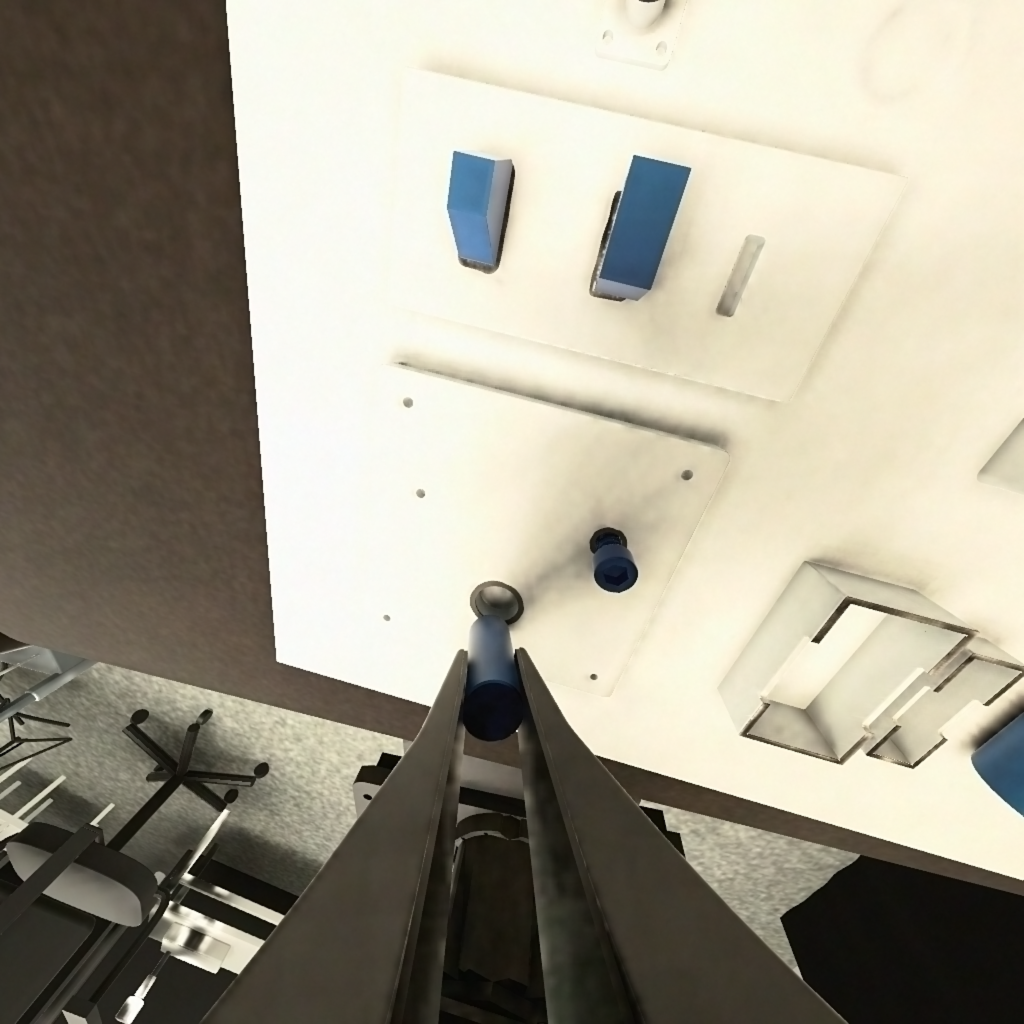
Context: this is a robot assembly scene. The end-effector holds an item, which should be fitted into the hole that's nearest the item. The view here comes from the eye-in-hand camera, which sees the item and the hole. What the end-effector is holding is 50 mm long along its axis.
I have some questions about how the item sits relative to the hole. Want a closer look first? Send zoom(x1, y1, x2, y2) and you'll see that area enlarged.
zoom(310, 490, 640, 820)
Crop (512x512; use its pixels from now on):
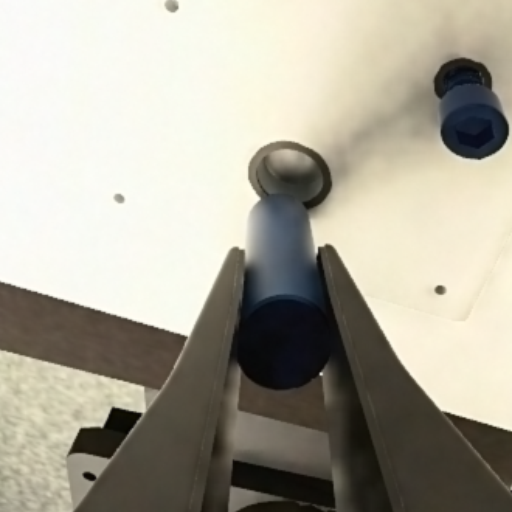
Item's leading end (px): (278, 223)
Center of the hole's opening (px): (289, 177)
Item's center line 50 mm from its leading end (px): (283, 343)
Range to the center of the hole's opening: 14.2 cm
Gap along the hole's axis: 5.0 mm
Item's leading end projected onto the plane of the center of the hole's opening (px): (282, 210)
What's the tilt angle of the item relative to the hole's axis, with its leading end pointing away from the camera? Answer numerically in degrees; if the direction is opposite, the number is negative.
24
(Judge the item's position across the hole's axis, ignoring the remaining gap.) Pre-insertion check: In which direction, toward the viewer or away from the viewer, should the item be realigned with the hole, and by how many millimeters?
Toward the viewer, 10.7 mm
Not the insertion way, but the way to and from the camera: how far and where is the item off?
10.7 mm too far from the camera
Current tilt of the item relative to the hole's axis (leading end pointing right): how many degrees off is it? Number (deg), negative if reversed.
-7
